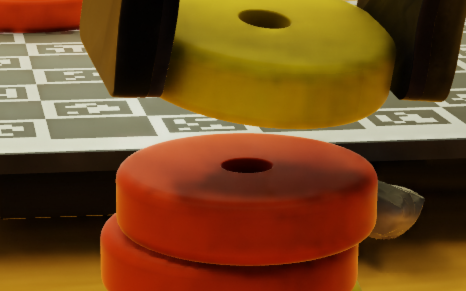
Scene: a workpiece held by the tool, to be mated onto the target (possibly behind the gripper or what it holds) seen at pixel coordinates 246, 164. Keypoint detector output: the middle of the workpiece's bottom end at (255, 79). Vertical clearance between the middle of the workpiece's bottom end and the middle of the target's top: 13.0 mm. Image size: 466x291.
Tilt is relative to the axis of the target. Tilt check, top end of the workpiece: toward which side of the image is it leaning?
Right
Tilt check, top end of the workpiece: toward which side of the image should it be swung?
Left
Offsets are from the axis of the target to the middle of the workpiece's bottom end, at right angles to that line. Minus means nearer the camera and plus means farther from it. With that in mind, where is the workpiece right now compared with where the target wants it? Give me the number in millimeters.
-1.1 mm
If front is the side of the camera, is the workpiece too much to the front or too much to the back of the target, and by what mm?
Too much to the front, 1.1 mm.
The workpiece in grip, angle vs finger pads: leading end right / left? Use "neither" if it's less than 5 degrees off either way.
neither
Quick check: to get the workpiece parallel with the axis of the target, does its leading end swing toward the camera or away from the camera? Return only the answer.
toward
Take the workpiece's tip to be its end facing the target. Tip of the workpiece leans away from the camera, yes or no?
Yes
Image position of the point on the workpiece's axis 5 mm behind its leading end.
(260, 46)
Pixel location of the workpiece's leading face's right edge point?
(386, 96)
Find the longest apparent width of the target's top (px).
255 px
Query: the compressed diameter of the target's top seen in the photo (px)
75 px
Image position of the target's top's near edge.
(246, 205)
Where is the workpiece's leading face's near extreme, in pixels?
(253, 130)
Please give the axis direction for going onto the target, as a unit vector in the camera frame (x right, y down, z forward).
[-0.01, 0.96, 0.30]
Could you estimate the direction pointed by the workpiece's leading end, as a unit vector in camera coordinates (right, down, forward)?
[-0.14, 0.90, 0.41]
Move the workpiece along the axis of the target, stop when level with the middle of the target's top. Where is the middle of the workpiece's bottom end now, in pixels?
(254, 167)
